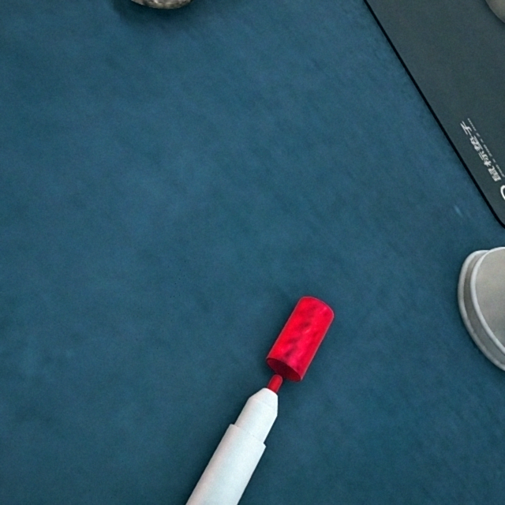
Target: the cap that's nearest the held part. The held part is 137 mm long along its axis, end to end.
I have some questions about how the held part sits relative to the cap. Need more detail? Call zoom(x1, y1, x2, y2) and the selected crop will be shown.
zoom(230, 330, 360, 460)
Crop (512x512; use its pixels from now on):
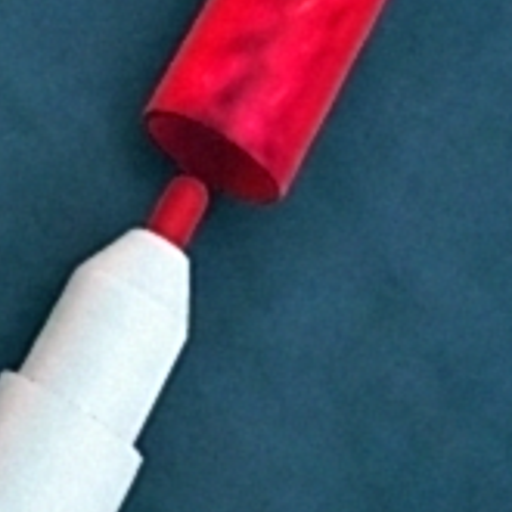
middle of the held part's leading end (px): [194, 181]
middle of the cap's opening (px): [209, 159]
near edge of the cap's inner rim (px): [220, 139]
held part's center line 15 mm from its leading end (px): [120, 322]
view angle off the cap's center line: 72 degrees
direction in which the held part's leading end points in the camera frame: [0.49, -0.72, 0.49]
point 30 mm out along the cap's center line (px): [52, 448]
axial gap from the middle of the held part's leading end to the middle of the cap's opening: 2.8 mm
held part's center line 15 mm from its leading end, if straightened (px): [118, 321]
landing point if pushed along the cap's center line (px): [207, 156]
